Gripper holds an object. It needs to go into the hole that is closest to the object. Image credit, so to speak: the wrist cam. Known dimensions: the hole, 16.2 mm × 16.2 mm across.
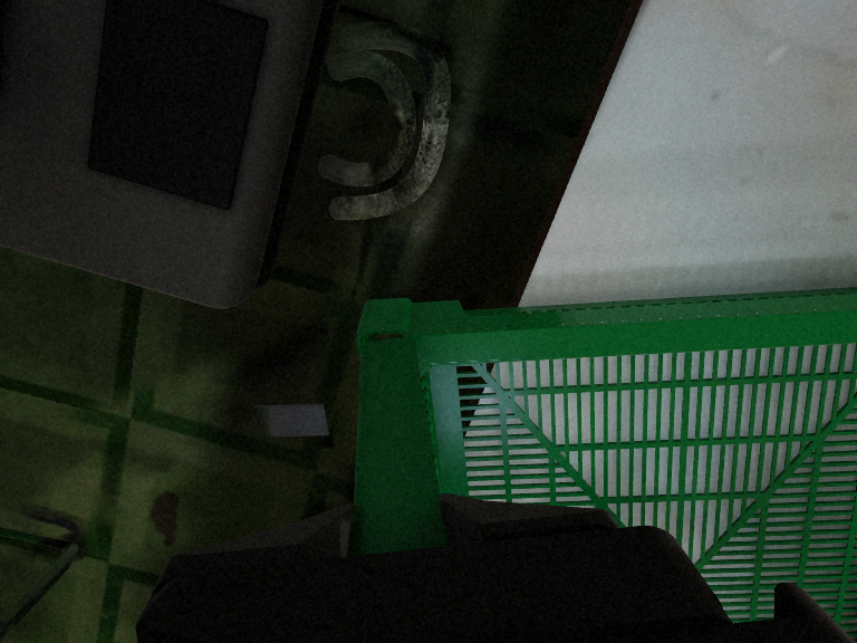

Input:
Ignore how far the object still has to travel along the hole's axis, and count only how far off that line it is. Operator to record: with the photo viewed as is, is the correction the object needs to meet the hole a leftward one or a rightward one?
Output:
Leftward
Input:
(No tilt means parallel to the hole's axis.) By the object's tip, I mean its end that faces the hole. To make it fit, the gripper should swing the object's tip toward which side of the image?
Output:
Right
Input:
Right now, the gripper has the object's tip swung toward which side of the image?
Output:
Left
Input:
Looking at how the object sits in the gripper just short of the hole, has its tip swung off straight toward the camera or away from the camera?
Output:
Its tip has swung 16° away from the camera.
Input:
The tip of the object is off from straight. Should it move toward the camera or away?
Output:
toward
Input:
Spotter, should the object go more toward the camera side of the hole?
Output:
No
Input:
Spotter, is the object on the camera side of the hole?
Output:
Yes
